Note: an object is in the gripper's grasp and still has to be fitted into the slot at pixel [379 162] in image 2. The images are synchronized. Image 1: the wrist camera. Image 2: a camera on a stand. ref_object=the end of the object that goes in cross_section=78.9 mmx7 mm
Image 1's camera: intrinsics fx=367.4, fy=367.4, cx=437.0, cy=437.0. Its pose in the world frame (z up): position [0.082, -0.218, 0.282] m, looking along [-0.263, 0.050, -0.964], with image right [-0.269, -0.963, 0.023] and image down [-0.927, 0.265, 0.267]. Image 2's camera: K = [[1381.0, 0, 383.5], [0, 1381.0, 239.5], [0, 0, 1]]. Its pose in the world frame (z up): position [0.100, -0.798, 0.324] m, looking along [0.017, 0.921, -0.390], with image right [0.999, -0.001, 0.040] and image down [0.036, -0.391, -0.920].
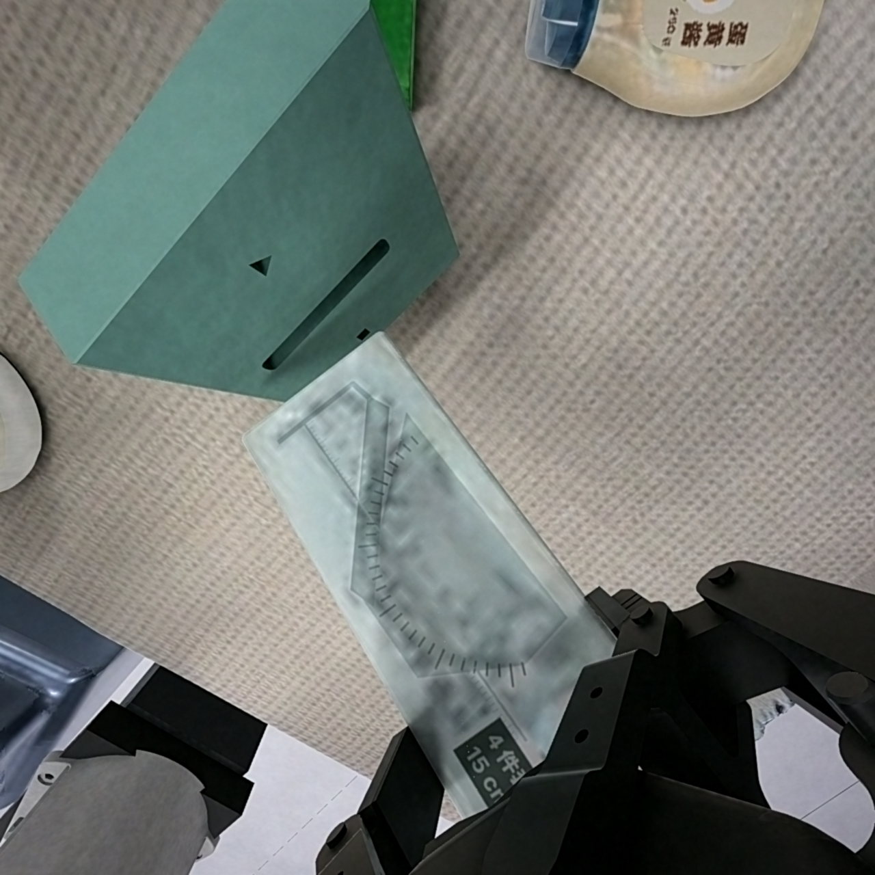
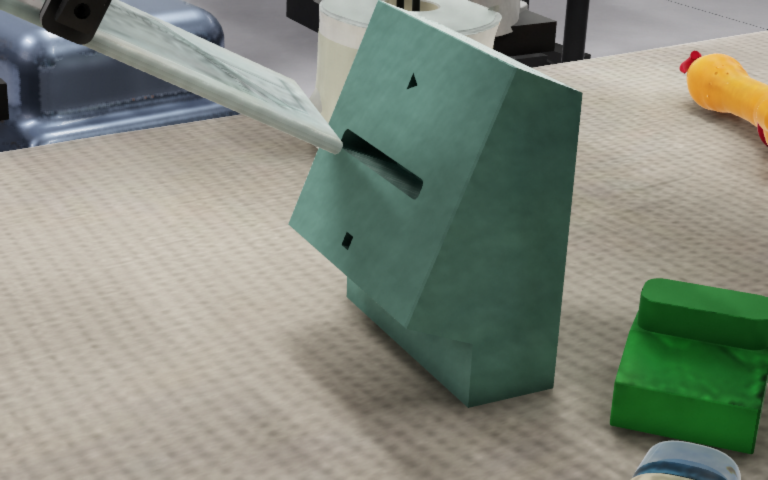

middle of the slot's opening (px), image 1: (324, 308)
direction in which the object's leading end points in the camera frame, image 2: [0.79, 0.32, 0.52]
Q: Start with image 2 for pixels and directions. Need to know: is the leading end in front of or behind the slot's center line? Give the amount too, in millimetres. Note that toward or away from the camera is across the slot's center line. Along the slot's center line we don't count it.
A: 23.3 mm behind
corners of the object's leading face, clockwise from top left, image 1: (238, 435), (379, 327), (384, 334), (248, 438)
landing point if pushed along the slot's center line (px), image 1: (277, 341)
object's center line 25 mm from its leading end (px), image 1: (340, 428)
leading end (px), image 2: (316, 117)
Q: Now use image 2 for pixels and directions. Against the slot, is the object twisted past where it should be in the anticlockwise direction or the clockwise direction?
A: clockwise
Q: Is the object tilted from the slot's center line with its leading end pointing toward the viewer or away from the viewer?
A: toward
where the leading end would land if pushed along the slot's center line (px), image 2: (362, 131)
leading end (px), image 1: (312, 384)
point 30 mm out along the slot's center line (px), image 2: (327, 146)
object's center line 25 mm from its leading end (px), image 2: (273, 97)
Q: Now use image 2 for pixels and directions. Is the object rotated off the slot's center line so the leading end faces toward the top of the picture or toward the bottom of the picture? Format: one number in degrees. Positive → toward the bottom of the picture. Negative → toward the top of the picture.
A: 6
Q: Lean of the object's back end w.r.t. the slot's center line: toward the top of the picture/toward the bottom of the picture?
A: up
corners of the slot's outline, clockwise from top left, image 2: (346, 127), (424, 181), (416, 201), (338, 145)
